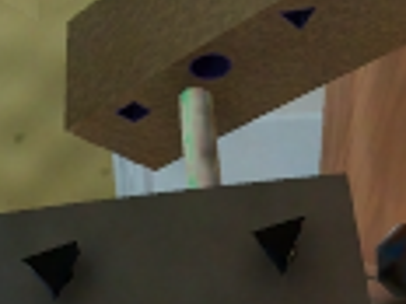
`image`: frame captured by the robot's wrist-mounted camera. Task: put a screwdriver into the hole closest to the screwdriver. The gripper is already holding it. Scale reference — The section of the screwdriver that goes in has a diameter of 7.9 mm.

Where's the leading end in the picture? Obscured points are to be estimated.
(195, 97)
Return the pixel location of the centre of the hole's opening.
(210, 66)
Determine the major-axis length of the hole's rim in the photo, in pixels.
37
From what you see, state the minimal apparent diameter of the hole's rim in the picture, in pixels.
22
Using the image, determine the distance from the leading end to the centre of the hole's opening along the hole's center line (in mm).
7.5
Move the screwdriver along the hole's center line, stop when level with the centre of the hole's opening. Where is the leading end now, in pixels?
(193, 72)
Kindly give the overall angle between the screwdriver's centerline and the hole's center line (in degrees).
2.2
